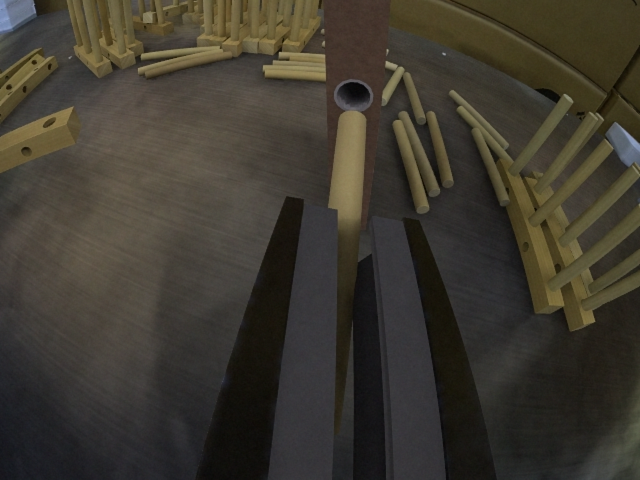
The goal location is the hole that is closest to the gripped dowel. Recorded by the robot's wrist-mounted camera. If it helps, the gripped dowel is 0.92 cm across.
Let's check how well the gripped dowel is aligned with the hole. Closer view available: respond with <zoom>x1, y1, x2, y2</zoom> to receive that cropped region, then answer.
<zoom>270, 40, 440, 210</zoom>
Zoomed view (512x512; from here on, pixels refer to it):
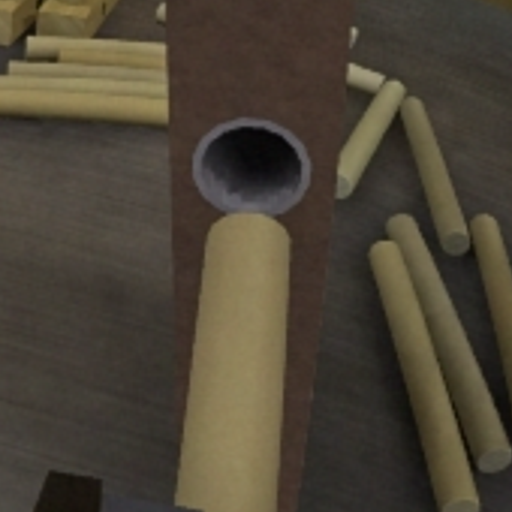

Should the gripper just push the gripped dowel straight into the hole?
No. Swing the gripped dowel's back end 11 degrees toward the camera, pivoting on its leading end. Then slide it straight in.

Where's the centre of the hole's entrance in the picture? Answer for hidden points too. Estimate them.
[251, 170]

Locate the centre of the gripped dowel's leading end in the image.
[249, 239]

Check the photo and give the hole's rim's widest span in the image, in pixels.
102 px

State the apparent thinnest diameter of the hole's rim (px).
84 px

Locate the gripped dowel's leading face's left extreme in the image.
[207, 235]

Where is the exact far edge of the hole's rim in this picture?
[247, 211]

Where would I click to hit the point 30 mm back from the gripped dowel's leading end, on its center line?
[229, 464]

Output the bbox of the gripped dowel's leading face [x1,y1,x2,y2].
[207, 210, 290, 267]

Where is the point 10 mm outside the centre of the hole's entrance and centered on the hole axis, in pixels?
[247, 210]

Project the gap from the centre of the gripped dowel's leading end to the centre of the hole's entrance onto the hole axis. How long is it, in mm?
16.2 mm

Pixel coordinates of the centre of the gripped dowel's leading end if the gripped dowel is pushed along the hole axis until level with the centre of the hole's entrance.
[255, 170]

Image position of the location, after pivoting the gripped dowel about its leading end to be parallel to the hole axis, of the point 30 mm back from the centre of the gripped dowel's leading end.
[230, 426]

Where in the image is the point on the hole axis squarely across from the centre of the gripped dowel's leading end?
[244, 239]
